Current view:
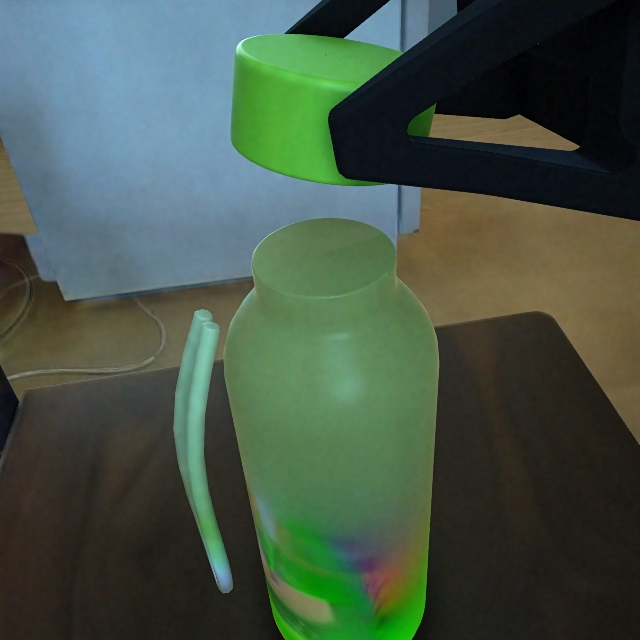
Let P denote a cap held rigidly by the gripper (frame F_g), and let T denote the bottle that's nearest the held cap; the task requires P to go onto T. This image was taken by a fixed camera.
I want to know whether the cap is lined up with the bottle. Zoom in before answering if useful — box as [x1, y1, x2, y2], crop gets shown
[100, 20, 450, 370]
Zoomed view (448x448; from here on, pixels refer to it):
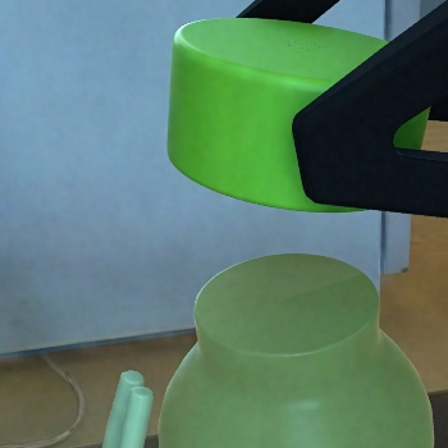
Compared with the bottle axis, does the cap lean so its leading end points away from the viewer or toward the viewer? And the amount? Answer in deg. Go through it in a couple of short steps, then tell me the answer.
If it were straight, the cap would be seen about 66° from end-on
It's seen about 71° from end-on
Its top leans 71 - 66 = 5° away from the viewer, so its leading end points toward the viewer
=> Toward, 5 degrees
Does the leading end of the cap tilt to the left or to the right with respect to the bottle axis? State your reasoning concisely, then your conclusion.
Leading end at [290, 164]
20 mm back along its center line: [305, 58]
If it were straight, that would be at [284, 59]
The difference has a component of 20.8 px to the right
At about 5.52 px/mm, that's 20.8 / 5.52 = 3.8 mm
Its top leans asin(3.8 / 20) = 11° that way, so its leading end points to the left
=> Left
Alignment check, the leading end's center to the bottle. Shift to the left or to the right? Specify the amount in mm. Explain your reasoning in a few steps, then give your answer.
Leading end at [290, 164], bottle at [285, 298]
Gap along the axis ≈ 31.9 mm
Pushed straight on, it lands at [298, 301]
Its miss has a component of 12.2 px to the right
Scale that way ≈ 4.53 px/mm
Offset = 12.2 / 4.53 = 2.7 mm
=> Left, 2.7 mm
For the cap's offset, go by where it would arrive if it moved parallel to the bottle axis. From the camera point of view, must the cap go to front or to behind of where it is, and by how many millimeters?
To behind, 1.6 mm
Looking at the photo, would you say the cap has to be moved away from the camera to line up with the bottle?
Yes
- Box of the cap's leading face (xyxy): [166, 124, 412, 214]
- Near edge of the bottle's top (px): [288, 354]
